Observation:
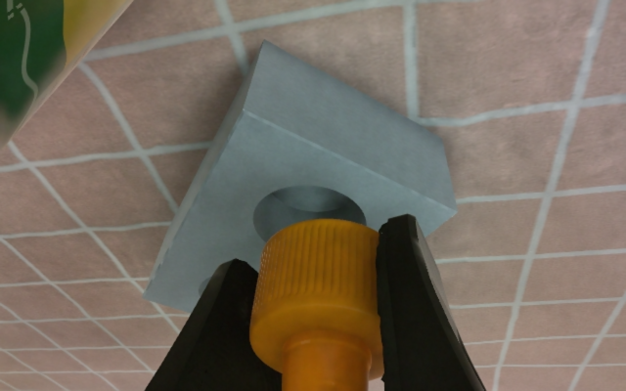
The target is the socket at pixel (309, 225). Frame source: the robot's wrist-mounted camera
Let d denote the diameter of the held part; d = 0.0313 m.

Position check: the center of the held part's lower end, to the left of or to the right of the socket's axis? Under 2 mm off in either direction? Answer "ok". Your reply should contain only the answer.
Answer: right

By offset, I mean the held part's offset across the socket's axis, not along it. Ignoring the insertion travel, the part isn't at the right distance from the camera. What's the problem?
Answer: It's too close to the camera.

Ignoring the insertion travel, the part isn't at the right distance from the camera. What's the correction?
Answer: Move it farther from the camera.

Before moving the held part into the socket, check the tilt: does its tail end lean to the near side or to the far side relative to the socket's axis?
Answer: near side

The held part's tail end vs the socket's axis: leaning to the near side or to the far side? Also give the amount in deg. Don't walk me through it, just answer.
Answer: near side, 4°
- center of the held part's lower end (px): x=331, y=267
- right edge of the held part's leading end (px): x=402, y=273
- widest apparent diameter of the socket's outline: 114 px
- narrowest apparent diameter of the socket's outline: 72 px
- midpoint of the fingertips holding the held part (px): x=329, y=272
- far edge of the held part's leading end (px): x=326, y=307
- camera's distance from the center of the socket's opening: 12.4 cm
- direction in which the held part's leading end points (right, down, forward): [0.09, -0.67, 0.74]
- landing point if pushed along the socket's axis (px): x=334, y=187
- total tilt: 5°
